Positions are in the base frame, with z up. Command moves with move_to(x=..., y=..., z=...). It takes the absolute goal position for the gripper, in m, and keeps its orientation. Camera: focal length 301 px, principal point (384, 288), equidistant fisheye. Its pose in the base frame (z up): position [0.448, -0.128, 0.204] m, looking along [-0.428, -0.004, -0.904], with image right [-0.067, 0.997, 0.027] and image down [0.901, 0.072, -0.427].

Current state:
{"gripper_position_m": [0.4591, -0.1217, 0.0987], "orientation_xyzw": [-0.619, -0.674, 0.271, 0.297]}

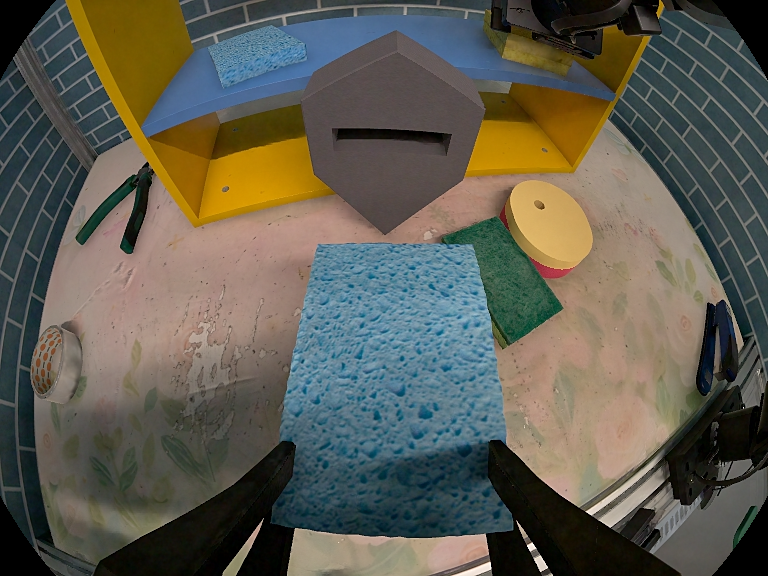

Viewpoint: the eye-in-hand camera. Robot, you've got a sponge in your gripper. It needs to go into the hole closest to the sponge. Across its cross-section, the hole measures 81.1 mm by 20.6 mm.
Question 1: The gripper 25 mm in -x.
move_to(x=0.4341, y=-0.1217, z=0.0987)
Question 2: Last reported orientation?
[-0.619, -0.674, 0.271, 0.297]
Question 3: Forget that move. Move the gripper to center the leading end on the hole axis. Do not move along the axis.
move_to(x=0.4592, y=-0.1235, z=0.0943)
